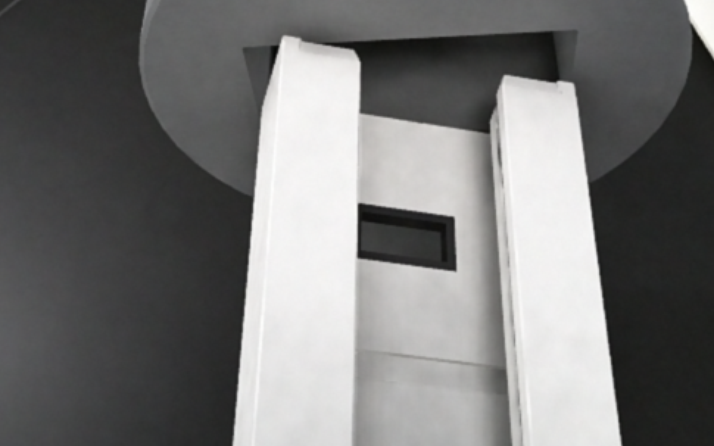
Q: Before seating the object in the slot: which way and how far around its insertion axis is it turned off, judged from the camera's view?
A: clockwise 18°

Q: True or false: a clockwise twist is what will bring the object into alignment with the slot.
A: False

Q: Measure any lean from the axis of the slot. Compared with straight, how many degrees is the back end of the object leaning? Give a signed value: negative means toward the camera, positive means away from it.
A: +2°

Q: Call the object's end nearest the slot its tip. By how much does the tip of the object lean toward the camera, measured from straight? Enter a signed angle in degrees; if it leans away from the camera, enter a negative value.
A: 2°

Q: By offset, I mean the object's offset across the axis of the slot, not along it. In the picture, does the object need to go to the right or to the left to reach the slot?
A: It needs to go to the left.

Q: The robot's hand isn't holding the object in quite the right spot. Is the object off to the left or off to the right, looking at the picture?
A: It's off to the right.
